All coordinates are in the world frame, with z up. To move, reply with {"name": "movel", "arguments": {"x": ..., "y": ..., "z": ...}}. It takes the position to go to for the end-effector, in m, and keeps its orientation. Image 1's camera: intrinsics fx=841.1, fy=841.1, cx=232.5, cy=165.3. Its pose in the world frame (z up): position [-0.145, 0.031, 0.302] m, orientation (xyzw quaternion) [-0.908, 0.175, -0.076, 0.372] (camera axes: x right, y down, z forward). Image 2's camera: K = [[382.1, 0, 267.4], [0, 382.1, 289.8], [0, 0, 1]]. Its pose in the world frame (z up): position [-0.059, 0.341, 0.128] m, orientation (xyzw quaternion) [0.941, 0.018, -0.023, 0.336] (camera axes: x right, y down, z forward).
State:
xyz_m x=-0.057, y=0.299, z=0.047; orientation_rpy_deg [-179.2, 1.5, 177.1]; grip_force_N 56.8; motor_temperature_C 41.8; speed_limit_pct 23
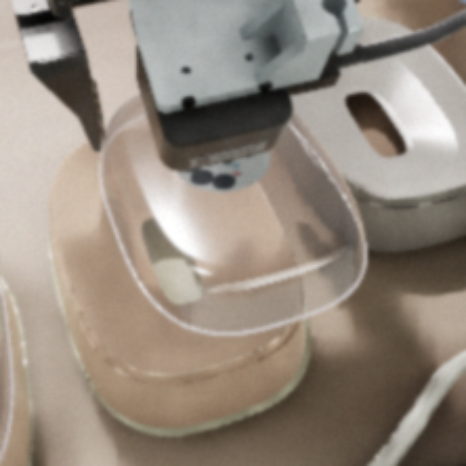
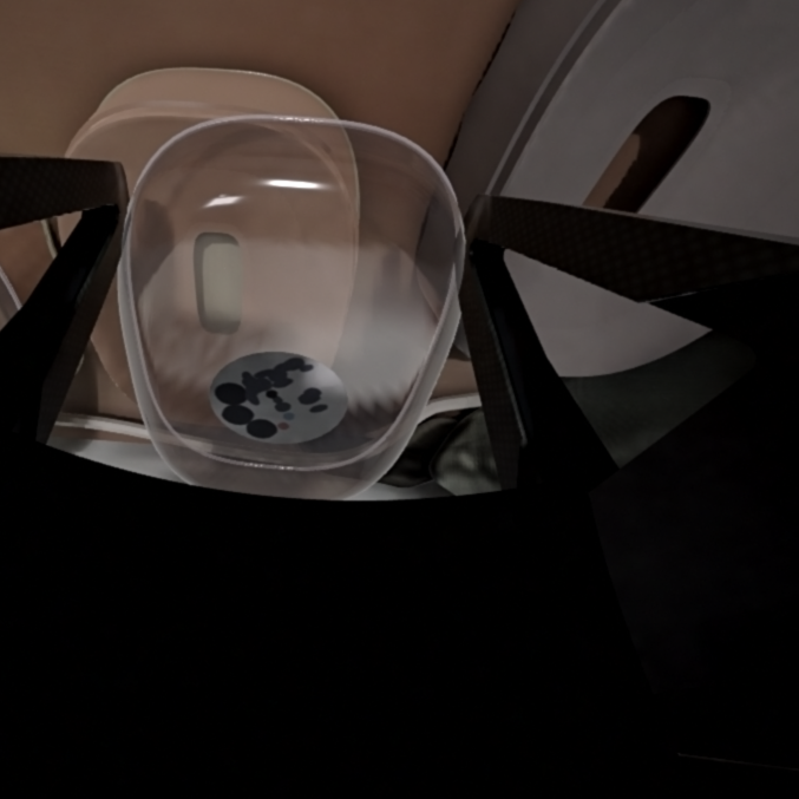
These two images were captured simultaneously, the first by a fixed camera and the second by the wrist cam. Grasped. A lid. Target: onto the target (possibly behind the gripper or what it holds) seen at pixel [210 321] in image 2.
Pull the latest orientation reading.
[-179.2, 1.5, 177.1]

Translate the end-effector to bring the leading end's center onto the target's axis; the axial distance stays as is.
{"name": "movel", "arguments": {"x": -0.081, "y": 0.299, "z": 0.047}}

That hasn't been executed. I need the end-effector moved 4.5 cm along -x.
{"name": "movel", "arguments": {"x": -0.102, "y": 0.299, "z": 0.047}}
